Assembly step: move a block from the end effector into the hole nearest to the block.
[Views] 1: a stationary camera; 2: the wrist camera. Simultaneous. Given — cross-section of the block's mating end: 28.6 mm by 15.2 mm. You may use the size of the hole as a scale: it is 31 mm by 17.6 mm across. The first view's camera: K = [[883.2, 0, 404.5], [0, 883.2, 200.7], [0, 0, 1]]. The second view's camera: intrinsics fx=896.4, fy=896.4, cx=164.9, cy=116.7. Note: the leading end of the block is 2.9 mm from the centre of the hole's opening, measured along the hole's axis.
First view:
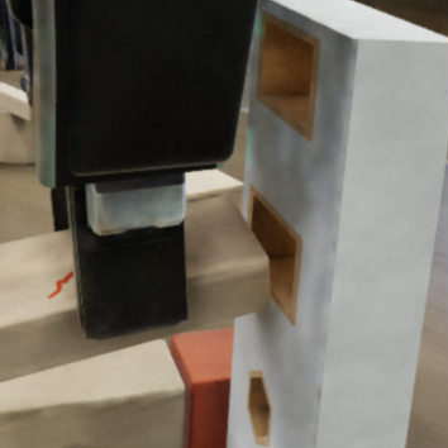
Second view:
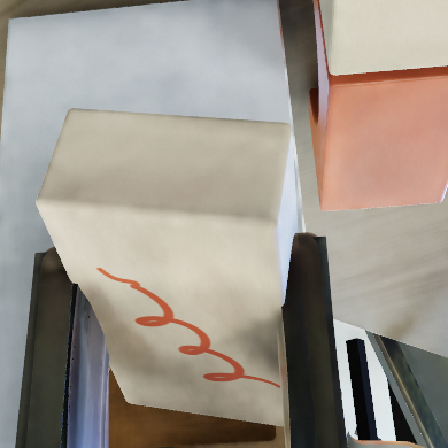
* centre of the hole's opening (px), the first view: (271, 251)
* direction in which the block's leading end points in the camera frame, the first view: [0.89, -0.21, 0.41]
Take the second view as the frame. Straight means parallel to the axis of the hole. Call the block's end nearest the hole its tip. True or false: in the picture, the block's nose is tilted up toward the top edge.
False
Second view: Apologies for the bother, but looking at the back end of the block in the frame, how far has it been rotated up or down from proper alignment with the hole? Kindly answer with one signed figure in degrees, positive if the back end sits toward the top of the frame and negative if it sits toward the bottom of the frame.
+10°
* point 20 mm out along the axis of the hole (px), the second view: (165, 362)
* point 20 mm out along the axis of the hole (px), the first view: (186, 257)
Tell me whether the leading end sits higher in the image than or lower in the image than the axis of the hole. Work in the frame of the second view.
higher
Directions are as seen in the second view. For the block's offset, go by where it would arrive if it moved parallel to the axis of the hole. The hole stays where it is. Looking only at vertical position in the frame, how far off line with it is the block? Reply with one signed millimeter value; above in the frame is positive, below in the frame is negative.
+2 mm
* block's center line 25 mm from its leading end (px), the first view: (146, 275)
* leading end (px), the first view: (250, 249)
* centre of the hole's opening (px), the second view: (181, 391)
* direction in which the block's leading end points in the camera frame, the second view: [0.15, 0.63, 0.76]
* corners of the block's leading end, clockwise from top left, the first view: (230, 192), (270, 258), (271, 309), (233, 241)
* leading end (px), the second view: (216, 373)
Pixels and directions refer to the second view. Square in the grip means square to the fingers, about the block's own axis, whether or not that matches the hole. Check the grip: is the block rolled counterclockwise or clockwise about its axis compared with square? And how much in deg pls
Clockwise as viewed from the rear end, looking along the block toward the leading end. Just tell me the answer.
clockwise, 11°
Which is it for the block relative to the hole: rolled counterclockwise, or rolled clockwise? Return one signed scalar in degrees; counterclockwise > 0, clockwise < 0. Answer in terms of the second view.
-12
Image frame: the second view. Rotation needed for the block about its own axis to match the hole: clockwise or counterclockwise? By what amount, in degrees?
counterclockwise, 12°
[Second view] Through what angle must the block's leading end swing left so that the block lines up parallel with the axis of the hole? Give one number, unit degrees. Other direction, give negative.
1
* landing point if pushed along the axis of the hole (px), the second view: (217, 377)
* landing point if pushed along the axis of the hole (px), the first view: (262, 248)
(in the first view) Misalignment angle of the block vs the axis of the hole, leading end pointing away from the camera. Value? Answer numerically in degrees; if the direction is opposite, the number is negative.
-4
